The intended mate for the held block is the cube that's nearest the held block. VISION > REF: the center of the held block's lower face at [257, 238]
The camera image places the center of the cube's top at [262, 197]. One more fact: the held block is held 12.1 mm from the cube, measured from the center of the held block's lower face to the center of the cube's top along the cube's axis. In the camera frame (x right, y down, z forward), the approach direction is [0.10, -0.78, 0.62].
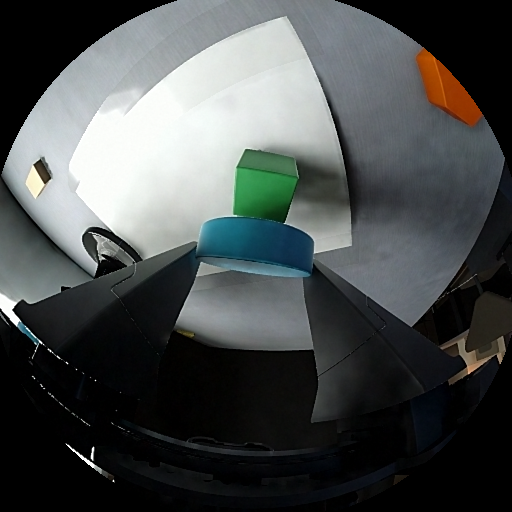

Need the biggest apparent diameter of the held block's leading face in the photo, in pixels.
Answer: 114 px
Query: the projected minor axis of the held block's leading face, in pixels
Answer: 32 px
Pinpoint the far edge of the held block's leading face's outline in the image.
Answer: [255, 249]
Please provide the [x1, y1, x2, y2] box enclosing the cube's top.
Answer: [231, 166, 300, 224]
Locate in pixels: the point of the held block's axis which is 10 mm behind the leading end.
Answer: [254, 259]
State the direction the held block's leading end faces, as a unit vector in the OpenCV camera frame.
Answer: [0.14, -0.98, 0.16]
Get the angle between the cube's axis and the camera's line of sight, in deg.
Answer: 33°
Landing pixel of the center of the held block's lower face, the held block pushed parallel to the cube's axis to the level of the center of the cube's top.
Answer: [259, 220]
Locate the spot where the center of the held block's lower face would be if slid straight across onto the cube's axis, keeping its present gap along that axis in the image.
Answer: [260, 214]
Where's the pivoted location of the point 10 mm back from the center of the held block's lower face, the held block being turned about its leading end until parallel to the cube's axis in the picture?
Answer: [255, 254]
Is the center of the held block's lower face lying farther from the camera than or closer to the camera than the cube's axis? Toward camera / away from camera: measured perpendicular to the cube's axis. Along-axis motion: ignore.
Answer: Farther
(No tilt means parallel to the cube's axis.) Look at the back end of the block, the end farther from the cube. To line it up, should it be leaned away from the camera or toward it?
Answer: Toward it
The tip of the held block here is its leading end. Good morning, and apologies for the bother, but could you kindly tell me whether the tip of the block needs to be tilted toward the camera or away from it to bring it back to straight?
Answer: Away
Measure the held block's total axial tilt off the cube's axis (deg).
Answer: 29°
